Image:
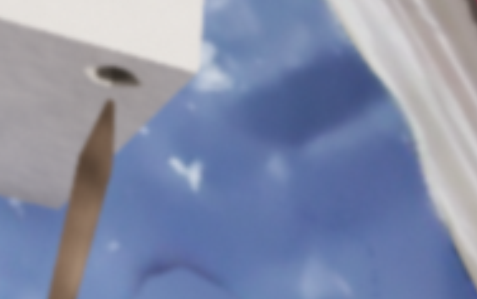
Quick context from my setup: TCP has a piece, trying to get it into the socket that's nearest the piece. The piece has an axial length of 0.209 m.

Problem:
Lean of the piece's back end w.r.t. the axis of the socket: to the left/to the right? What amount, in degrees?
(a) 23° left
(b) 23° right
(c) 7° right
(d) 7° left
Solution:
d
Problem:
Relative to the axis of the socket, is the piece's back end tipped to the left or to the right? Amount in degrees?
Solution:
Left, 7°
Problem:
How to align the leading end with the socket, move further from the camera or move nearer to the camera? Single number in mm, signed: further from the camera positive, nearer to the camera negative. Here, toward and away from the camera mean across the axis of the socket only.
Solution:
-3
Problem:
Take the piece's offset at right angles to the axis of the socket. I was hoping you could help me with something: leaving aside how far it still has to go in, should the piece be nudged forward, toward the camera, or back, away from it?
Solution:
forward
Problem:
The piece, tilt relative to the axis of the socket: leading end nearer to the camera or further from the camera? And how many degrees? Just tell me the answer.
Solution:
Further, 1°
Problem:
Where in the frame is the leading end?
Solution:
(111, 101)
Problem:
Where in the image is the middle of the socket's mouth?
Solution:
(112, 77)
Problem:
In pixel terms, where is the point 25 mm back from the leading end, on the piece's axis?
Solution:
(72, 256)
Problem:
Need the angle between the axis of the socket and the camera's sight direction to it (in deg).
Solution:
61°
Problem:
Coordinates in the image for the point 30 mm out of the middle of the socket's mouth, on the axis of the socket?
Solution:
(94, 272)
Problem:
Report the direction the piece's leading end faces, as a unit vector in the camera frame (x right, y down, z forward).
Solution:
[0.23, -0.86, 0.46]
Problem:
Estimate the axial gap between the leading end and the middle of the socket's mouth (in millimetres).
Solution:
2 mm
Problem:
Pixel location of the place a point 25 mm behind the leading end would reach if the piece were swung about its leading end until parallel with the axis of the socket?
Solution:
(95, 262)
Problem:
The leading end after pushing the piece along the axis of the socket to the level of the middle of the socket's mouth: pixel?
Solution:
(112, 86)
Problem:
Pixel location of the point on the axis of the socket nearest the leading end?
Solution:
(111, 92)
